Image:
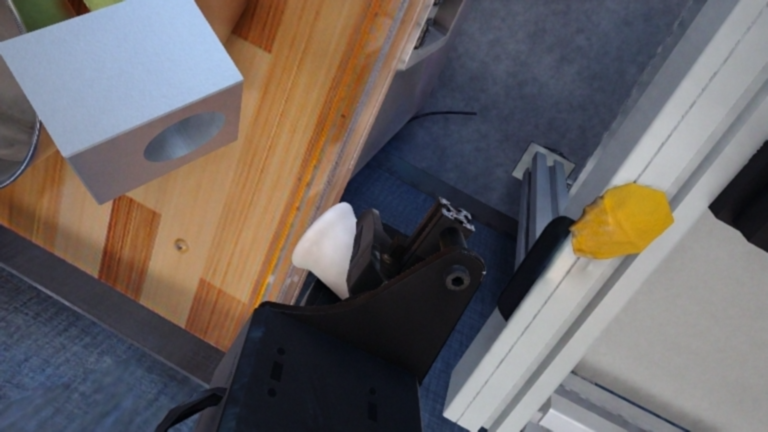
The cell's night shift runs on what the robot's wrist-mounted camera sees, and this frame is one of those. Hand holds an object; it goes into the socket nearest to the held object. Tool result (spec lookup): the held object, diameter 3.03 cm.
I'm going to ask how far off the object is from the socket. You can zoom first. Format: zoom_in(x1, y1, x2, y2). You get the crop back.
zoom_in(80, 30, 420, 370)
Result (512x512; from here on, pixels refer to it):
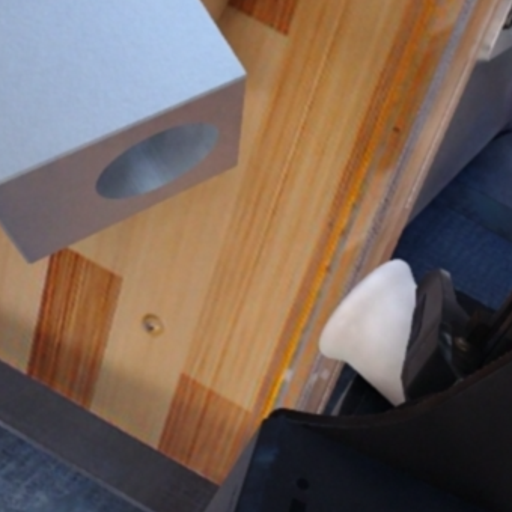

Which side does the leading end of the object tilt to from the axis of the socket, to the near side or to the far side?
far side

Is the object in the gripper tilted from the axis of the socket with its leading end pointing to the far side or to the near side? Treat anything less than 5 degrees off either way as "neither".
far side

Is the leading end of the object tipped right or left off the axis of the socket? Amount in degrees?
left, 15 degrees

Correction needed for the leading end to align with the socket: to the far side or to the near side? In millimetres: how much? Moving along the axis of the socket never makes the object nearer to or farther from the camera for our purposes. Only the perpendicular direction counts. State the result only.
near side, 8 mm

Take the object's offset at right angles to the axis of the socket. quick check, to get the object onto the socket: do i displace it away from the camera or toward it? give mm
toward the camera, 8 mm

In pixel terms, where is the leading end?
(360, 304)

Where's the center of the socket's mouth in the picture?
(159, 161)

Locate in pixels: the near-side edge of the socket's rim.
(141, 141)

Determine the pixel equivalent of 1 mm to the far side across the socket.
1.6

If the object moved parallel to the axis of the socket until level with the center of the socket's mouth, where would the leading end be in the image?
(247, 126)
